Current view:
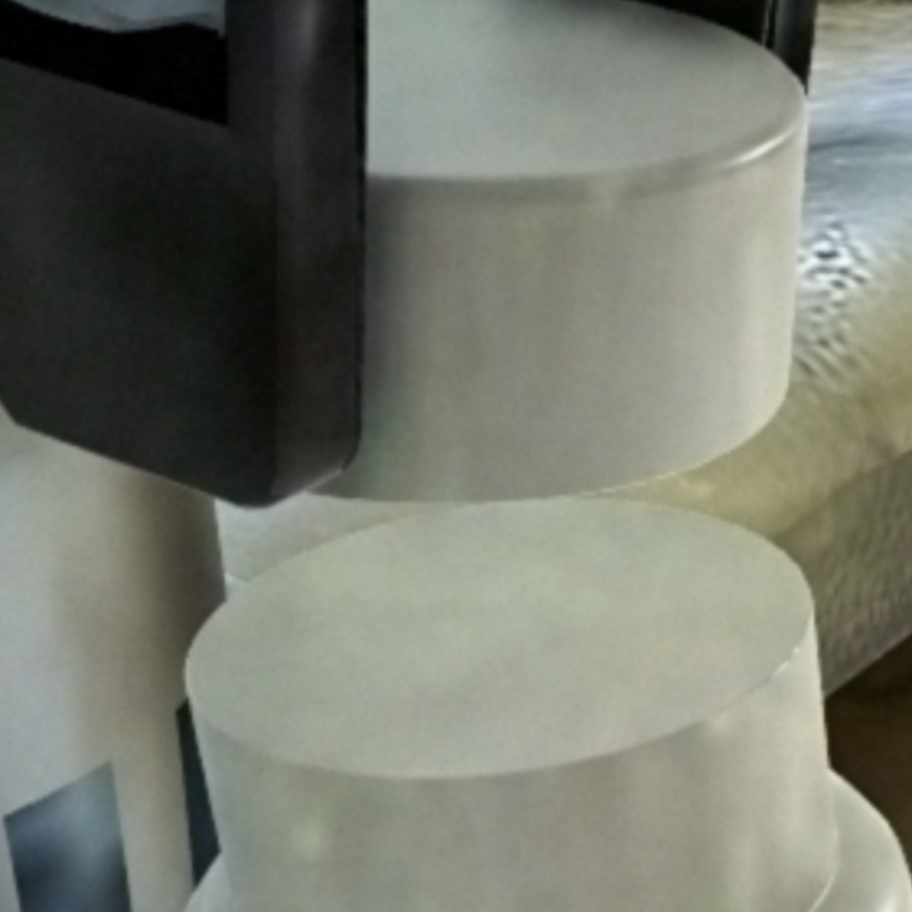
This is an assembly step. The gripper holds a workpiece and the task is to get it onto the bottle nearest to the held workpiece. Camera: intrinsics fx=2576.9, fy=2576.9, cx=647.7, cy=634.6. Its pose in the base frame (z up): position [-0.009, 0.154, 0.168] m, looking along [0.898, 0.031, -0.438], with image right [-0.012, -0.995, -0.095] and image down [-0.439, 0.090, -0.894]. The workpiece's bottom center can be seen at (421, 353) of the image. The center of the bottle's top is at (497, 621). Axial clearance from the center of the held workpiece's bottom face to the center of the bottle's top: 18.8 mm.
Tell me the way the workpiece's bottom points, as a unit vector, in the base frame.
[0.04, 0.15, -0.99]
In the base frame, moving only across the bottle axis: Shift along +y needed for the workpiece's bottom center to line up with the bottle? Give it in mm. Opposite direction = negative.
-3
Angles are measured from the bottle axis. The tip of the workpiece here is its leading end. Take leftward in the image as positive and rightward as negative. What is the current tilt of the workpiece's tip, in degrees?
9°
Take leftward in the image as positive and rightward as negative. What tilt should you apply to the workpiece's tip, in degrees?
-9°
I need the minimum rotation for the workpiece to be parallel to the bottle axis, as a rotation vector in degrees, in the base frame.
[-9, 2, 0]
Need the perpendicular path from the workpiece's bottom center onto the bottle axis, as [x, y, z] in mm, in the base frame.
[-0.5, -2.6, 0.0]
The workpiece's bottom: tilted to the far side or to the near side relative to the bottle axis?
far side
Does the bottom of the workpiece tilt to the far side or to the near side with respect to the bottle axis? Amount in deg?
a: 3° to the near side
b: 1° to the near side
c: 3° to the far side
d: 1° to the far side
c
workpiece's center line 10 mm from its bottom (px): (424, 201)
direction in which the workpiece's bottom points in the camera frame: [-0.06, 0.88, 0.47]
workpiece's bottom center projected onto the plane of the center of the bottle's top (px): (459, 621)
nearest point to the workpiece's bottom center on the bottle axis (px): (461, 352)
